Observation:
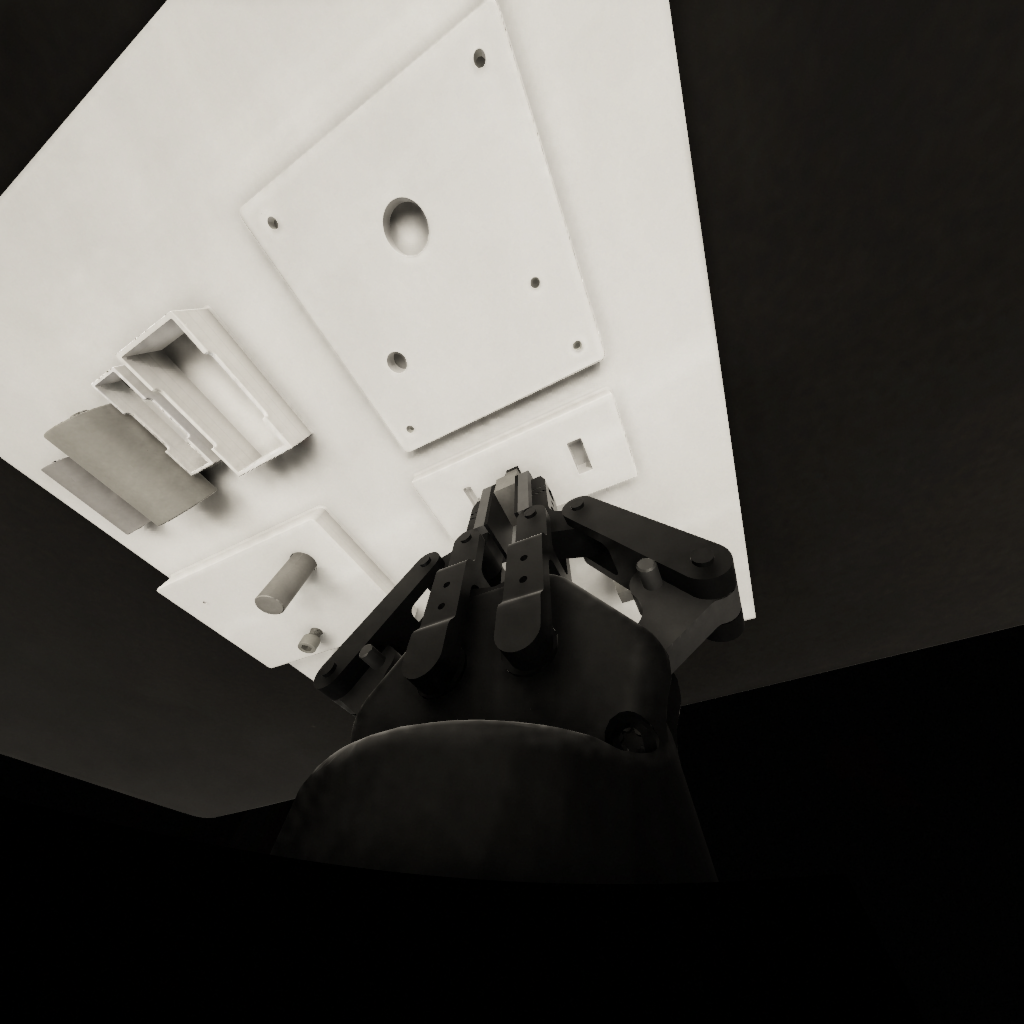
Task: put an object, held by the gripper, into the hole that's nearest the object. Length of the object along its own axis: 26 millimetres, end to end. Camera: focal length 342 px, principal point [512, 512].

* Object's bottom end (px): [517, 483]
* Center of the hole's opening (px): [516, 483]
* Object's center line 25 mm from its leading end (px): [513, 504]
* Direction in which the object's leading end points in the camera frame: [0.08, -0.48, 0.87]
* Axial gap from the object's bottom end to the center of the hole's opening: 1.2 mm
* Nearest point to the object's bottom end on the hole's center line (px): [516, 484]

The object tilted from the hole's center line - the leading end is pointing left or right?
Right

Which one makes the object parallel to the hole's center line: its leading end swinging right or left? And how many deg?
Left, 3 deg

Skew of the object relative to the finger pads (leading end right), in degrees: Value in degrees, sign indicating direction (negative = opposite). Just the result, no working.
0

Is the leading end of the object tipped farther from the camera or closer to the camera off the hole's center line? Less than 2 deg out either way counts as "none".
Farther

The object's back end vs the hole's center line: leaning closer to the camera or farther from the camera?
Closer
